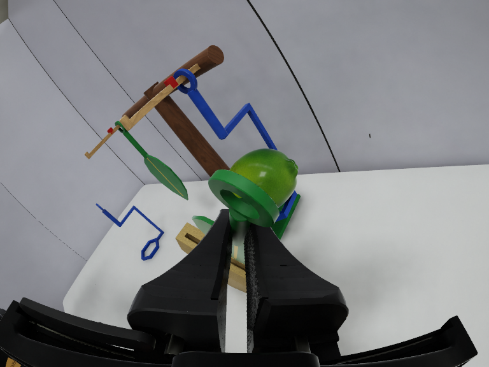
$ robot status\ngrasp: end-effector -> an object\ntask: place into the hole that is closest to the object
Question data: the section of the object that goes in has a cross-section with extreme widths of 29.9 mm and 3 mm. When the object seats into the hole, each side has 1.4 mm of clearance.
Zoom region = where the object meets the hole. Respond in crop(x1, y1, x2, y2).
crop(180, 170, 290, 280)
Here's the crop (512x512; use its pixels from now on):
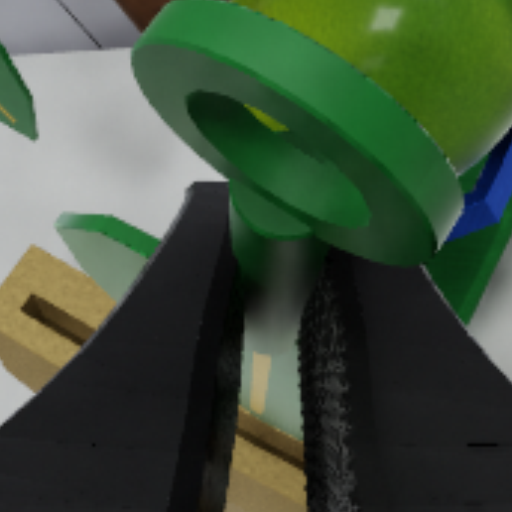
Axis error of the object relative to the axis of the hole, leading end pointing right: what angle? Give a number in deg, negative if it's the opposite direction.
-0.5
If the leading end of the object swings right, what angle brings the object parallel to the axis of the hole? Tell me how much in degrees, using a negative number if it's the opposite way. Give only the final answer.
0.5
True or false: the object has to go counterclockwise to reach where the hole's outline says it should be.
True.
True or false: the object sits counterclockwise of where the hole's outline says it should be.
False.
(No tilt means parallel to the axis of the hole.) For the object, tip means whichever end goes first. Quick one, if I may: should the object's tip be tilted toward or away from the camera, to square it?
Toward
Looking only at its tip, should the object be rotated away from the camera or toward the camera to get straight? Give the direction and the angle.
Toward the camera, 12.2°
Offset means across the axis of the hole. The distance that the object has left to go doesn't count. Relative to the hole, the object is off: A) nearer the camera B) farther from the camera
B
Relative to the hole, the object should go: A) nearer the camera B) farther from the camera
A
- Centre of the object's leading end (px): (259, 412)
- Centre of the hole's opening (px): (258, 433)
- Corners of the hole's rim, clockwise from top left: (202, 389), (327, 456), (315, 477), (190, 409)
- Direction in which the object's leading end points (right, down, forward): [-0.05, 0.40, 0.91]
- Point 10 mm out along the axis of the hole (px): (258, 420)
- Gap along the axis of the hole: 8 mm
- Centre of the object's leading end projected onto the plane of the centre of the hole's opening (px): (259, 423)
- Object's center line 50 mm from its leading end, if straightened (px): (262, 327)
